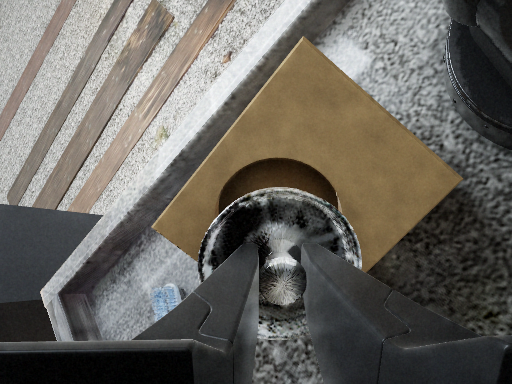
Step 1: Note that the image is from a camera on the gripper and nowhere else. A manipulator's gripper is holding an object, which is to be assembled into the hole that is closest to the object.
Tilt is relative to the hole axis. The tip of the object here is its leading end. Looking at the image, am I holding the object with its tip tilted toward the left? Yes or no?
Yes
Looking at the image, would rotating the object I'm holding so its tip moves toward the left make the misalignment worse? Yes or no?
Yes
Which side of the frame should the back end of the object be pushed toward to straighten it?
Left
